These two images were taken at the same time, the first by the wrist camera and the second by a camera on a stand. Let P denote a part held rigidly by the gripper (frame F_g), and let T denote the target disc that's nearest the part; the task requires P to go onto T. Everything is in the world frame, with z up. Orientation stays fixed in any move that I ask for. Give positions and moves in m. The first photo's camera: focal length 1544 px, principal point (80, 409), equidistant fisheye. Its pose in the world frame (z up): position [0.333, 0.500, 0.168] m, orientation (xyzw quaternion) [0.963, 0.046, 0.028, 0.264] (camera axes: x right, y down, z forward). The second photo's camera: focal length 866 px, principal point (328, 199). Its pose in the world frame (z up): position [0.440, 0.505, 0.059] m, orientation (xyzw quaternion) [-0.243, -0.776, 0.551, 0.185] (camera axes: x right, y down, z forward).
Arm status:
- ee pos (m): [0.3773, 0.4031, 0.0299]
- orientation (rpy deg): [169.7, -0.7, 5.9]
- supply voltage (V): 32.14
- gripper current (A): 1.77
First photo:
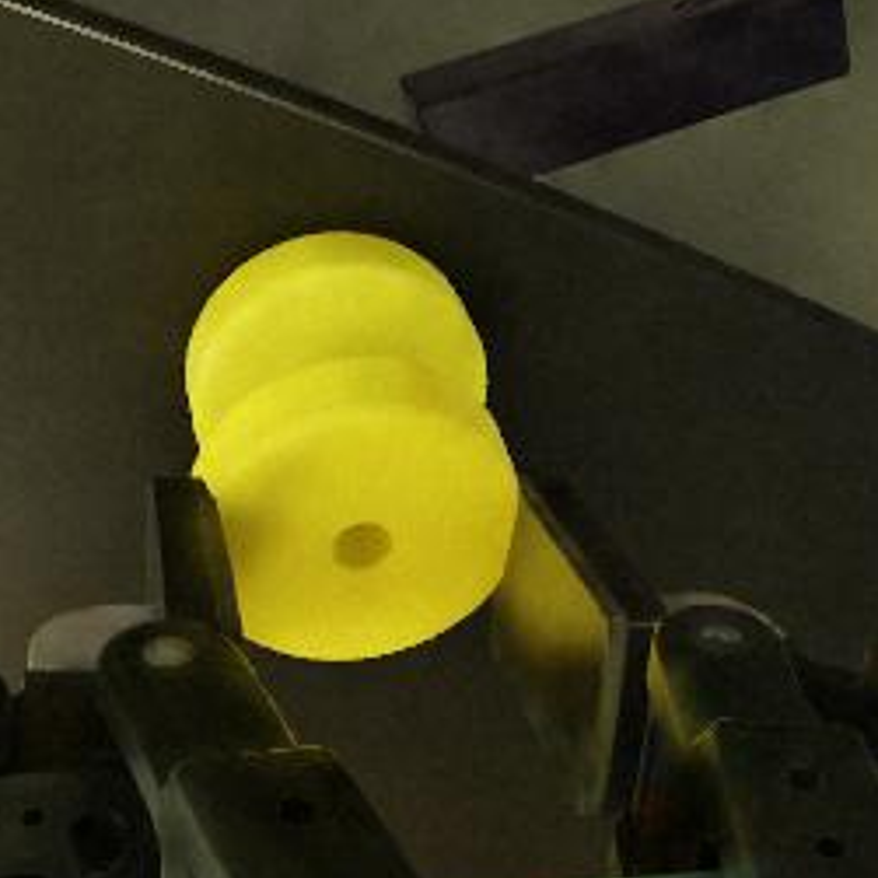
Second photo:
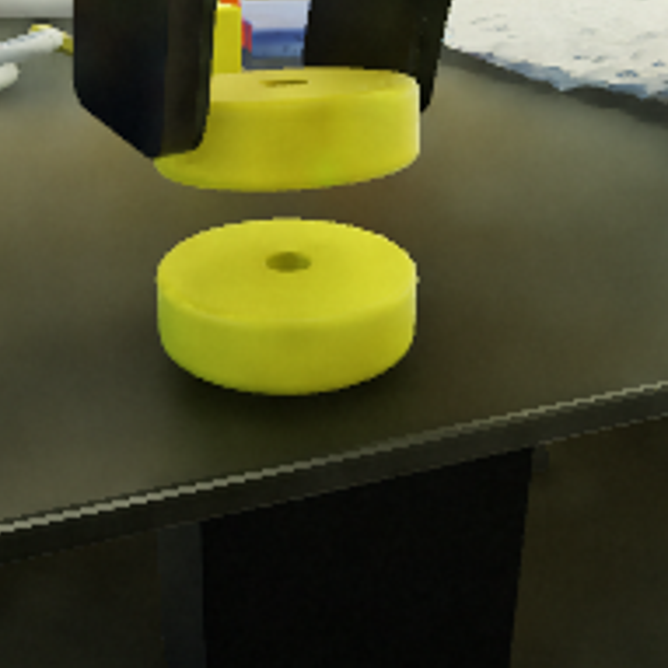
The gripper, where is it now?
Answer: [0.3773, 0.4031, 0.0299]
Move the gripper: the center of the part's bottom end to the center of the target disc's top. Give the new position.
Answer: [0.3789, 0.4056, 0.0162]
